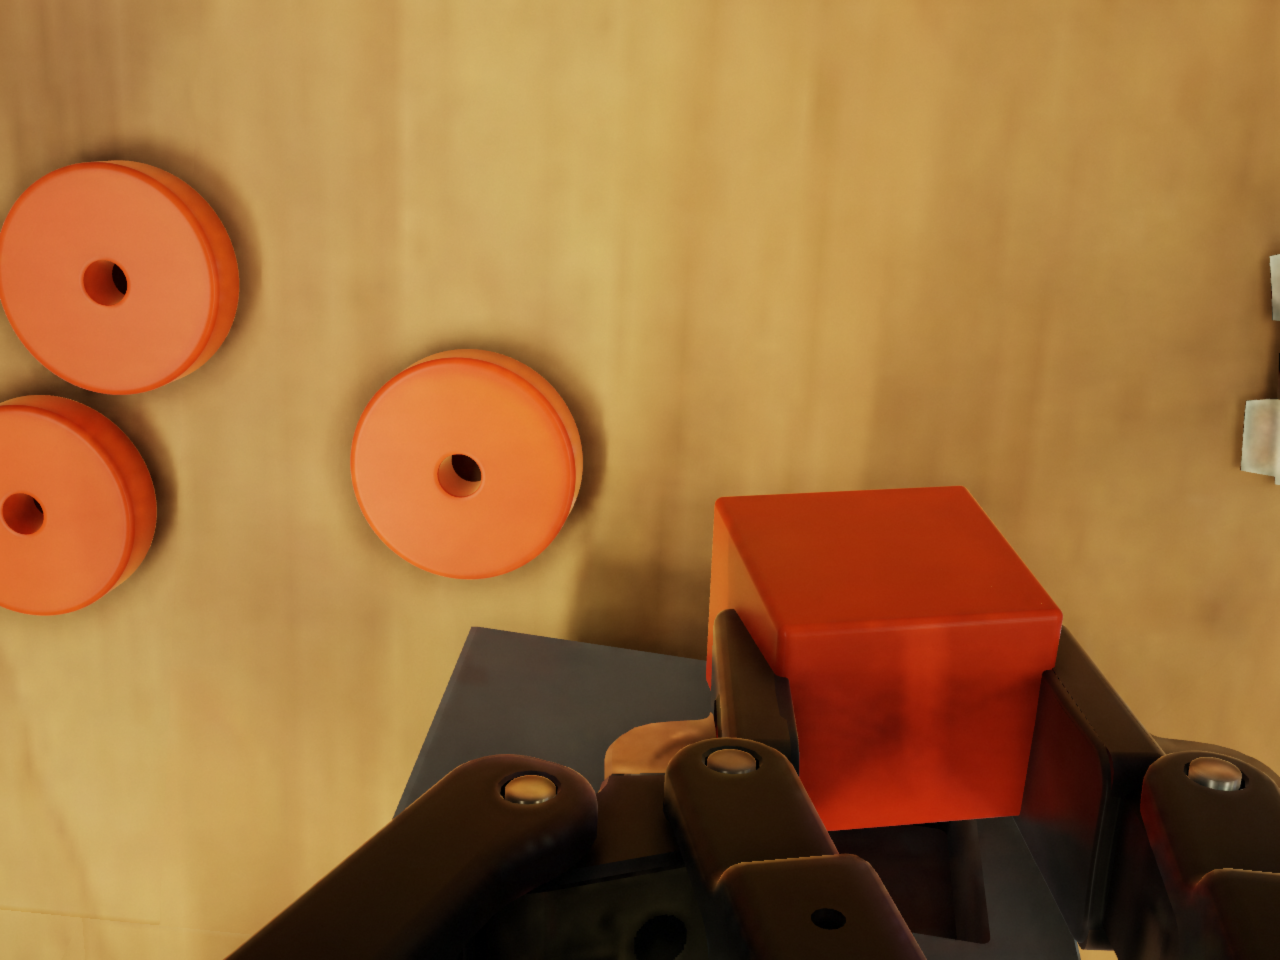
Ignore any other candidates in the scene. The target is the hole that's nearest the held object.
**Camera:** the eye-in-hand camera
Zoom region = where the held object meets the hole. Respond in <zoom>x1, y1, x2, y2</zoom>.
<zoom>500, 360, 1100, 960</zoom>
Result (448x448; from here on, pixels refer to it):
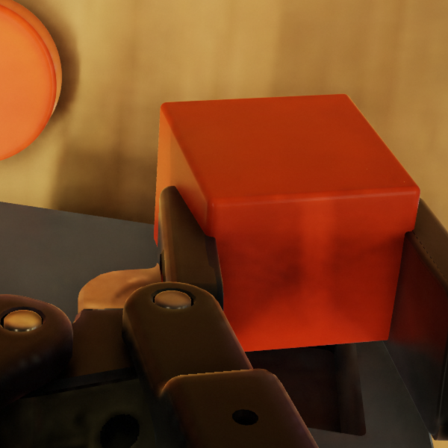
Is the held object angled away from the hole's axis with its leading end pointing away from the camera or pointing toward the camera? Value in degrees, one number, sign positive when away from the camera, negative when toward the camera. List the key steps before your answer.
Leading end at (267, 286)
20 mm back along its center line: (279, 185)
If it were straight, that would be at (289, 188)
The difference has a component of 1.3 px away from the camera
At about 3.25 px/mm, that's 1.3 / 3.25 = 0.4 mm
Its tail end leans asin(0.4 / 20) = 1° that way, so its leading end points toward the camera
Answer: -1
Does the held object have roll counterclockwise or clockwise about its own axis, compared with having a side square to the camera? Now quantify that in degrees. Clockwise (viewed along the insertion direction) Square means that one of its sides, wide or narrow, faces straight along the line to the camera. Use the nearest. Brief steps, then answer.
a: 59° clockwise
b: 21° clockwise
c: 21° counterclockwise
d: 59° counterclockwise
Across its leading end, its midline runs from (171, 293) to (361, 279)
Square to the camera, that would run from (170, 271) to (368, 300)
So it's rolled about 21° counterclockwise
Answer: c
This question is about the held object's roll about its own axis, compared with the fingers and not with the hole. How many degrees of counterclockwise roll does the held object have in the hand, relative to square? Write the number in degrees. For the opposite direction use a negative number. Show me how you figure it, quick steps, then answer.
Across its leading end, its midline runs from (171, 293) to (361, 279)
Square in the fingers, that would run from (169, 283) to (366, 288)
So it's rolled about 9° counterclockwise
Answer: 9
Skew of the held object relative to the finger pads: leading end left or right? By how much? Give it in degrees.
0°
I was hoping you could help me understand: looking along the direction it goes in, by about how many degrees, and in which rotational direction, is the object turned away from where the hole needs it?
15° counterclockwise
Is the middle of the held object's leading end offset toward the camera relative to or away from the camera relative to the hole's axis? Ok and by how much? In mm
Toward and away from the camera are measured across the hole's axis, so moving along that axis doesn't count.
4.0 mm away
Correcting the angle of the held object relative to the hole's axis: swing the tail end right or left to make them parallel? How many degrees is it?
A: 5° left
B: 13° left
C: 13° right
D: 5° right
D
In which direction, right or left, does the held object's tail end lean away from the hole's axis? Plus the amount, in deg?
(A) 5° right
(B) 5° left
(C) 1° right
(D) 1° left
B
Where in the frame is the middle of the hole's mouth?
(253, 342)
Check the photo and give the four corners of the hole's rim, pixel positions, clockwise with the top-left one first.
(157, 263), (348, 292), (370, 437), (141, 400)
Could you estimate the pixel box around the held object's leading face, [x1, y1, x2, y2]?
[152, 226, 400, 359]
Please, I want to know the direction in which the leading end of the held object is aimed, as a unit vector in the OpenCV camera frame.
[-0.02, 0.90, 0.43]
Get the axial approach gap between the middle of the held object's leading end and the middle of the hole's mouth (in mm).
9.3
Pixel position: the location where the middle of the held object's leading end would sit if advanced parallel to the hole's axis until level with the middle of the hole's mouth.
(258, 327)
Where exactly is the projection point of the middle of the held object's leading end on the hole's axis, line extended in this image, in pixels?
(262, 299)
